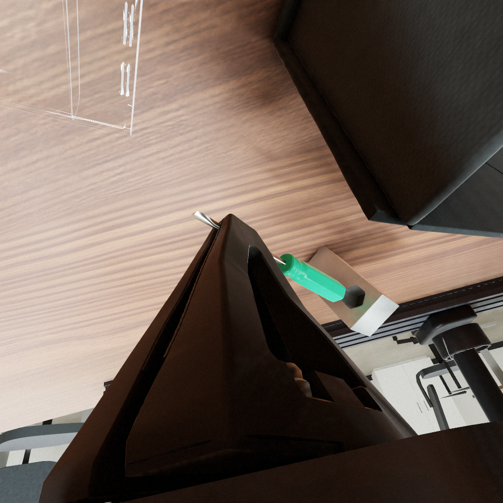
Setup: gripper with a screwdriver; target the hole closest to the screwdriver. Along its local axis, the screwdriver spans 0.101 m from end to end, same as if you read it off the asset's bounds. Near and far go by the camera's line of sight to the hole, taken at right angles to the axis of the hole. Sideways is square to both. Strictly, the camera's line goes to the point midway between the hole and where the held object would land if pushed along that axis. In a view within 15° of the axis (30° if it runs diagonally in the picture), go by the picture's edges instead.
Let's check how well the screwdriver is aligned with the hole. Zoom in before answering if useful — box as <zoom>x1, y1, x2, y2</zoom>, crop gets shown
<zoom>280, 250, 380, 350</zoom>
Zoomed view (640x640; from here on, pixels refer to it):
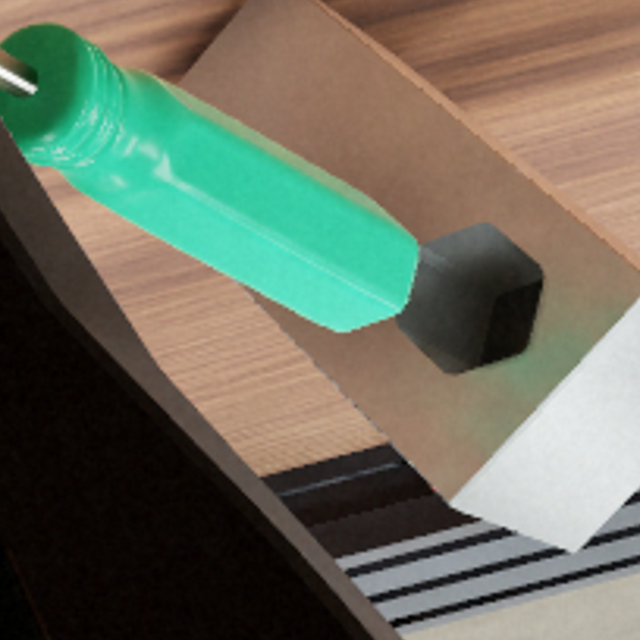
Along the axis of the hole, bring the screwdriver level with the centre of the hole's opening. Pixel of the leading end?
(439, 311)
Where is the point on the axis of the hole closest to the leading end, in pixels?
(398, 258)
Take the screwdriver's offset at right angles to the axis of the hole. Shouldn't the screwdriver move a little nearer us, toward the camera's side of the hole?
Yes
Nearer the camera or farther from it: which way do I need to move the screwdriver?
Nearer the camera.
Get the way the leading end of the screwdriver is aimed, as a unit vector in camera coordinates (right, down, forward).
[0.65, 0.35, 0.68]
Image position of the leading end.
(369, 273)
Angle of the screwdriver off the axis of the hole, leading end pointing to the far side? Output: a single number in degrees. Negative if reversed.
0
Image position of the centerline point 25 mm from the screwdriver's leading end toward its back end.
(223, 192)
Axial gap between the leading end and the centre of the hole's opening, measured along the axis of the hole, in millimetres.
14.4 mm
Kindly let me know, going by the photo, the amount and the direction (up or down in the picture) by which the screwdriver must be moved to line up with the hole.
Up, 2.3 mm
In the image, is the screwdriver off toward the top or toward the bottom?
Bottom
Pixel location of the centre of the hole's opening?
(468, 297)
